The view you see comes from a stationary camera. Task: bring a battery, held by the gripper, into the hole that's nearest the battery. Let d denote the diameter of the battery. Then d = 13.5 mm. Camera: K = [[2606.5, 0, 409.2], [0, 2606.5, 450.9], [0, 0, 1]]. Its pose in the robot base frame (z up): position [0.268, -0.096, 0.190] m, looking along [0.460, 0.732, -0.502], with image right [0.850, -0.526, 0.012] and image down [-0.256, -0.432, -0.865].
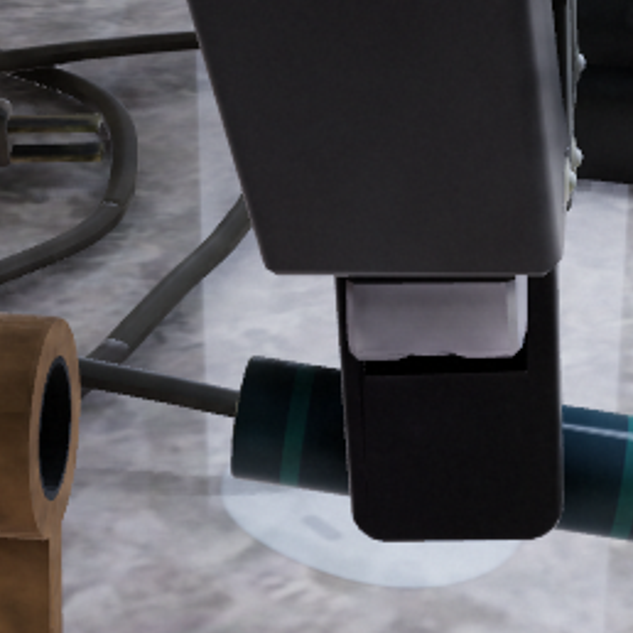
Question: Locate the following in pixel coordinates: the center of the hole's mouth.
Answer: (55, 428)
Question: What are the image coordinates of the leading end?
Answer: (237, 415)
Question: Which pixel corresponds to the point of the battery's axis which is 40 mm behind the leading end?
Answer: (600, 473)
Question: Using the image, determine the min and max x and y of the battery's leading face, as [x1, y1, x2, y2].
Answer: [226, 354, 247, 477]
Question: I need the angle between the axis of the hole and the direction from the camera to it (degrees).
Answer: 77 degrees
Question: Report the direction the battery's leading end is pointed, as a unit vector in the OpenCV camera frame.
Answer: [-0.99, -0.16, 0.00]
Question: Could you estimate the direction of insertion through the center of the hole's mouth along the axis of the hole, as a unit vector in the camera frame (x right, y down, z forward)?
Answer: [-0.99, -0.06, 0.09]
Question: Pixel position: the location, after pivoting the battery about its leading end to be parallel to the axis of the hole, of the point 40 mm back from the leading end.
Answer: (605, 439)
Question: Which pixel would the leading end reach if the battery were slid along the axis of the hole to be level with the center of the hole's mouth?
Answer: (52, 404)
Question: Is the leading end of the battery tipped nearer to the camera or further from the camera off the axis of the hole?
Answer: nearer
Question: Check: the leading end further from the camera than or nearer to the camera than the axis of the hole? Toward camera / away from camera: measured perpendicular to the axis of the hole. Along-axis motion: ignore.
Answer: nearer
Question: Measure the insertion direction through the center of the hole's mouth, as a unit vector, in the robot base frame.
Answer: [-0.79, 0.62, 0.00]
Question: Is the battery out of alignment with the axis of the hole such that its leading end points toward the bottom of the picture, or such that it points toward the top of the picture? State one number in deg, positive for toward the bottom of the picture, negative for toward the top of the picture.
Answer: -5
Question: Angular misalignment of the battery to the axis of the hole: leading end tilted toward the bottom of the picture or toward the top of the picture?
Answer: up
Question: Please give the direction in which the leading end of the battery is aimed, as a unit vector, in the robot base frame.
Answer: [-0.80, 0.59, 0.12]
